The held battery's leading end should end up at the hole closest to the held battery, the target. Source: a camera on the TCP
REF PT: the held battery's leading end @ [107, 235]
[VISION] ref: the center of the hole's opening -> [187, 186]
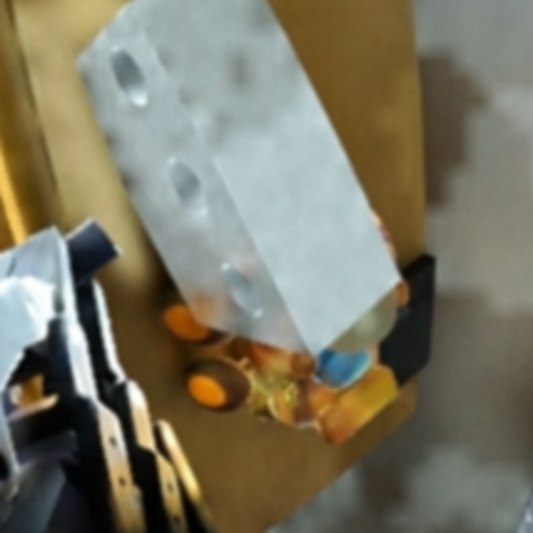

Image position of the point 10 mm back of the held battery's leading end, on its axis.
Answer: [81, 254]
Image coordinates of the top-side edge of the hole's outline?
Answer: [170, 159]
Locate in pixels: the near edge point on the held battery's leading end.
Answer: [108, 235]
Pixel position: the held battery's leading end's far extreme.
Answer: [107, 235]
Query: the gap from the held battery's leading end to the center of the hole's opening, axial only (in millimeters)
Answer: 29.0 mm
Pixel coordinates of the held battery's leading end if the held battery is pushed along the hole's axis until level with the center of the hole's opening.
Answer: [182, 190]
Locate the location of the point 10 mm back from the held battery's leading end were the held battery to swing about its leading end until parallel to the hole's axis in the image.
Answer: [80, 251]
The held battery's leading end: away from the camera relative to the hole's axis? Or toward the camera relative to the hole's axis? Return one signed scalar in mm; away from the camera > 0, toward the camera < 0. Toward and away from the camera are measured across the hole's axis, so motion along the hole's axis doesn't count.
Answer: 4.7
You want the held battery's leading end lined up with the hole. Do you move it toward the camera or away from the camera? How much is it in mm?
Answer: toward, 4.7 mm
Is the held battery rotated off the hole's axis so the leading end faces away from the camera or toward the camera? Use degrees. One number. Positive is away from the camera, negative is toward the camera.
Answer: -14
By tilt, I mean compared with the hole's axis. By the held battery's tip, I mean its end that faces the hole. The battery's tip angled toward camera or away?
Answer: toward
